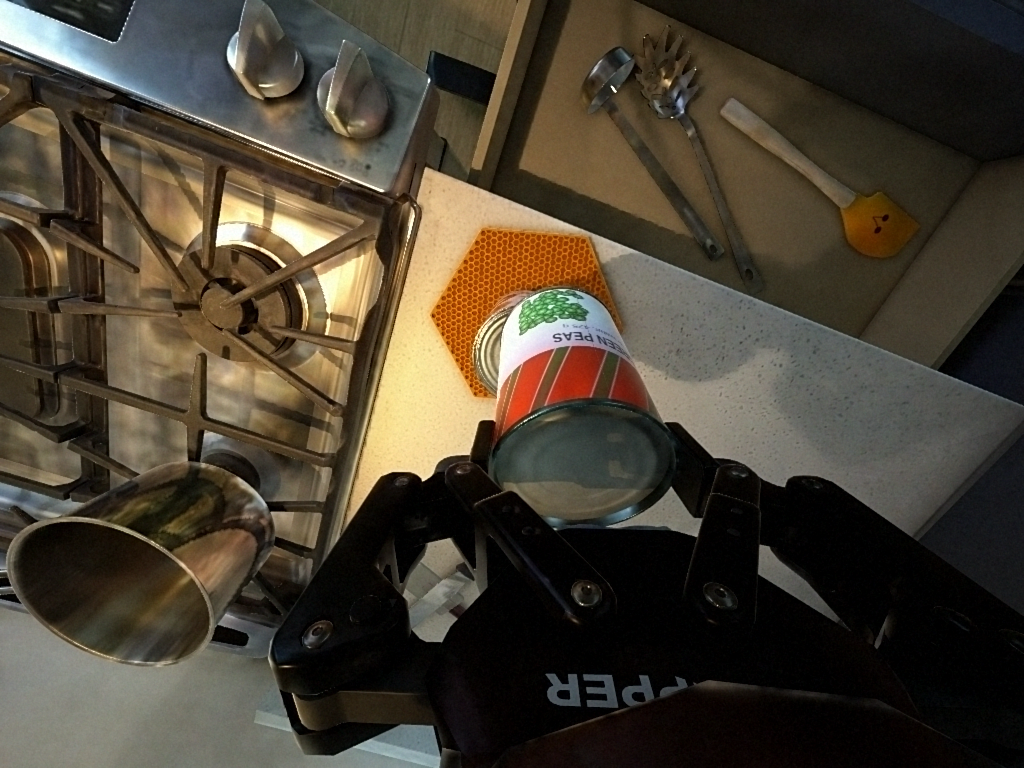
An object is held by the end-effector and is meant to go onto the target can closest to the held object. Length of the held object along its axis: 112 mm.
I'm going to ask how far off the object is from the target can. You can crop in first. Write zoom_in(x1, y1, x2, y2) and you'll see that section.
zoom_in(380, 160, 750, 530)
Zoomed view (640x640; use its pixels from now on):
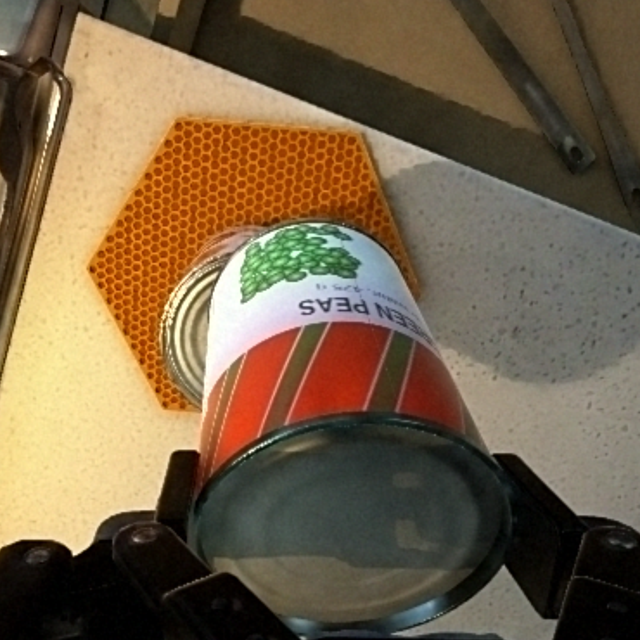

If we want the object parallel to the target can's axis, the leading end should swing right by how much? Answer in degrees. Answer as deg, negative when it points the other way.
1.0

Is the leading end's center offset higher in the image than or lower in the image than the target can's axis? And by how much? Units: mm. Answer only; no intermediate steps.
higher, 15 mm

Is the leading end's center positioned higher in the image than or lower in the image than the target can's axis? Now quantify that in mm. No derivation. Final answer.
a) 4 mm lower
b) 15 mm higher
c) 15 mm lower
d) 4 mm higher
b

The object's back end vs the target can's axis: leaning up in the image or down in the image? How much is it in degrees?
down, 15.8 degrees

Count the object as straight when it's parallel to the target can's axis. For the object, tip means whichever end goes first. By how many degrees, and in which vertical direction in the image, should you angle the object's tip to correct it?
15.8° down
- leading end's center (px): [307, 313]
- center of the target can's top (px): [249, 342]
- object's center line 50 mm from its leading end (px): [321, 390]
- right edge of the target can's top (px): [340, 343]
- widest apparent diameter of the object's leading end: 201 px
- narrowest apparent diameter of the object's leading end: 174 px
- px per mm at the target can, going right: 2.5
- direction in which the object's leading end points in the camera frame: [0.01, -0.58, 0.82]

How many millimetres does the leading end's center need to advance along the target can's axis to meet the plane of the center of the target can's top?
Can't tell exactly from this far: about 0 to 25 mm. A closer look would help.
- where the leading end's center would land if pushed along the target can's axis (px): [304, 306]
